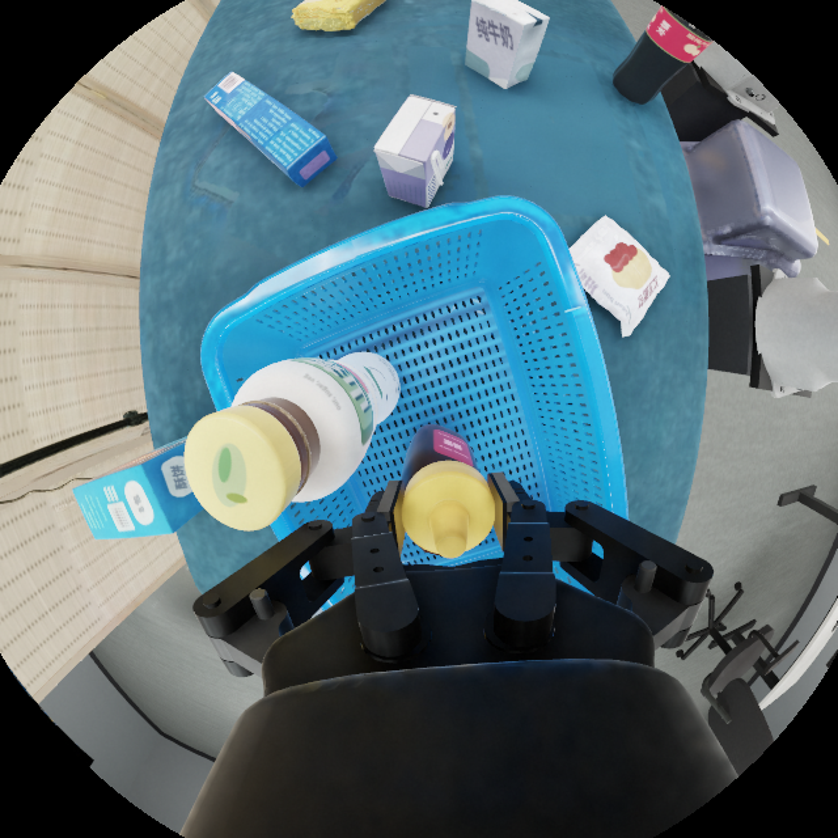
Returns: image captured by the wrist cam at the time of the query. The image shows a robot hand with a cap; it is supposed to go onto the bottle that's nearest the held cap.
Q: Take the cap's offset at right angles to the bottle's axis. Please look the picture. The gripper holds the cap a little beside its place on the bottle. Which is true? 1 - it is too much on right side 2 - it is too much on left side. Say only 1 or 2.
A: 1
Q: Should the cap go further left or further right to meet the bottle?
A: left
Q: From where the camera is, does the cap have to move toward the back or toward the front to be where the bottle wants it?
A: back
